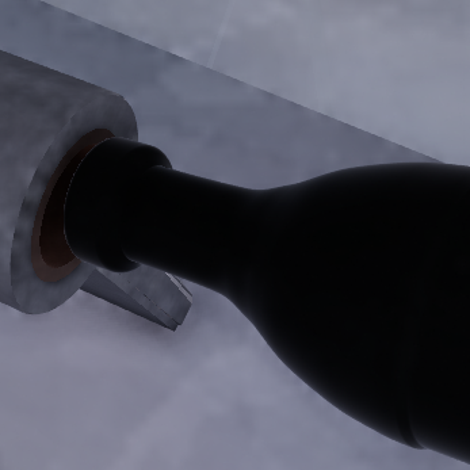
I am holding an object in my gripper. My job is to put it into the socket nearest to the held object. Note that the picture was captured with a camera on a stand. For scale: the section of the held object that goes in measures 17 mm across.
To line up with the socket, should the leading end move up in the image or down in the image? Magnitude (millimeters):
2.0 mm down

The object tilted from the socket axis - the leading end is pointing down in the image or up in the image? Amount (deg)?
4° down

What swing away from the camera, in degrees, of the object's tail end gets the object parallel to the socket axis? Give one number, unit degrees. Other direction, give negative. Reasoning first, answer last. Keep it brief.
If it were straight, the object would be seen about 66° from end-on
It's seen about 57° from end-on
Its tail end leans 66 - 57 = 9° toward the camera, so its leading end points away from the camera
=> 9

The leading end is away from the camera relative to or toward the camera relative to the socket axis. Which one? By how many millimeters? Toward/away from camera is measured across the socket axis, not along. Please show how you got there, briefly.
Leading end at [98, 198], socket at [77, 206]
Gap along the axis ≈ 4.2 mm
Pushed straight in, it lands at [71, 187]
Its miss has a component of 12.6 px toward the camera
Scale that way ≈ 3.15 px/mm
Offset = 12.6 / 3.15 = 4.0 mm
=> 4.0 mm toward
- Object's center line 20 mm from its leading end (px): [230, 239]
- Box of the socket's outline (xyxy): [39, 143, 112, 268]
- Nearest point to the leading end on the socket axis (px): [103, 217]
